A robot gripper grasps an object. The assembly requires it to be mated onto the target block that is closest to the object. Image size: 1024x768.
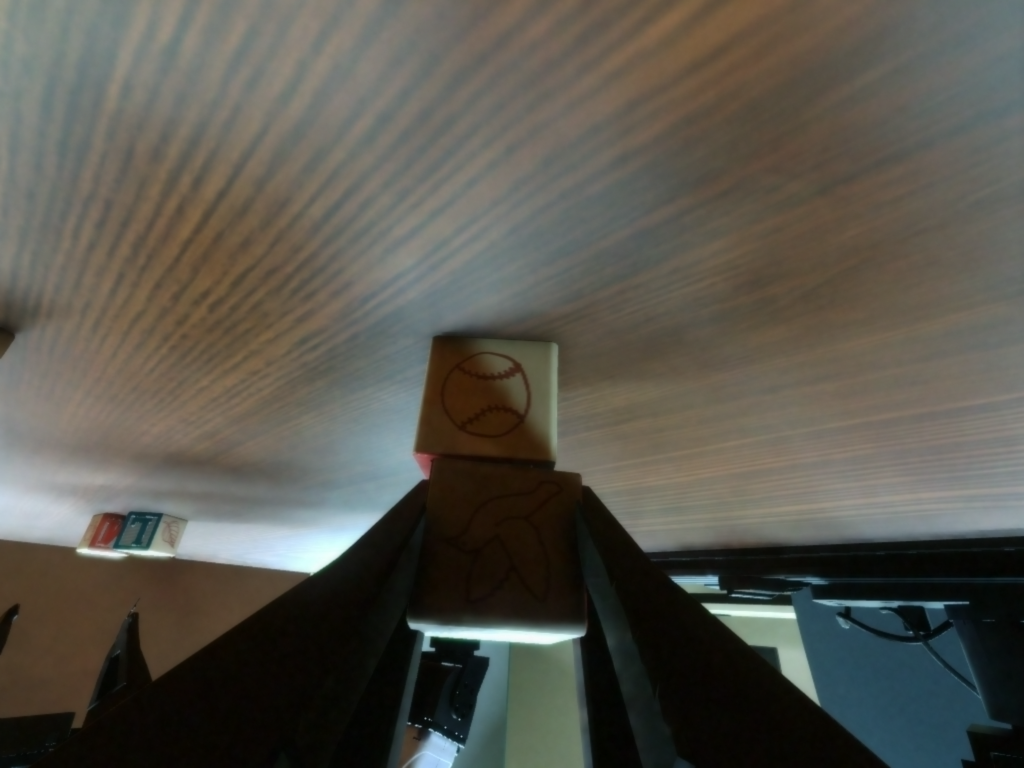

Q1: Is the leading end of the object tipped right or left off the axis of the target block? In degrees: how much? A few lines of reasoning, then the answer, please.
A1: Leading end at (499, 487)
20 mm back along its center line: (493, 581)
If it were straight, that would be at (492, 583)
The difference has a component of 0.1 px left
At about 4.85 px/mm, that's 0.1 / 4.85 = 0.0 mm
Its tail end leans asin(0.0 / 20) = 0° that way
Answer: 0°
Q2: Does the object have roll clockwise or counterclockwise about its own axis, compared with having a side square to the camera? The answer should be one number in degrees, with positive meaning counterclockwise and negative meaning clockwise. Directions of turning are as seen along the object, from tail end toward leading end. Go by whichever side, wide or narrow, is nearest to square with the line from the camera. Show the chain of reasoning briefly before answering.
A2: Across its leading end, its midline runs from (432, 480) to (564, 494)
Square to the camera, that would run from (432, 483) to (565, 492)
So it's rolled about 6° clockwise
Answer: -6
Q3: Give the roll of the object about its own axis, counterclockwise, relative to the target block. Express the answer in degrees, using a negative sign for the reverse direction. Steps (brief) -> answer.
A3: Across its leading end, its midline runs from (432, 480) to (564, 494)
Matched to the target block, that would run from (433, 484) to (566, 491)
So it's rolled about 8° clockwise
Answer: -8
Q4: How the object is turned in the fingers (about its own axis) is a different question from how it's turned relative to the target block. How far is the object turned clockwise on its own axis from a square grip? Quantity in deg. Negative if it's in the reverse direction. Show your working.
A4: Across its leading end, its midline runs from (432, 480) to (564, 494)
Square in the fingers, that would run from (433, 483) to (566, 491)
So it's rolled about 7° clockwise
Answer: +7
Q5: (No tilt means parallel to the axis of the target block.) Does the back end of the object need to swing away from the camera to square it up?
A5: Yes
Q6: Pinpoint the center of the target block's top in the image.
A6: (486, 477)
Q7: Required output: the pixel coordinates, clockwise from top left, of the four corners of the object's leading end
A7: (432, 453), (582, 470), (550, 513), (432, 501)
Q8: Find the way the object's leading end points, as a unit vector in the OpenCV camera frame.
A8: [0.05, -0.83, 0.55]
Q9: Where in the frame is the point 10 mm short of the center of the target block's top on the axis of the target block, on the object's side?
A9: (482, 522)
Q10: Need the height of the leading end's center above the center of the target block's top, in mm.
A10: 2.1 mm
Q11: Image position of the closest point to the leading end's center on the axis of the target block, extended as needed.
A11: (485, 487)
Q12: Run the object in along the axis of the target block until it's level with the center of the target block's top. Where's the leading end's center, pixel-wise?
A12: (500, 478)
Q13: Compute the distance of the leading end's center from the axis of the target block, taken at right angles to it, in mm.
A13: 3.2 mm
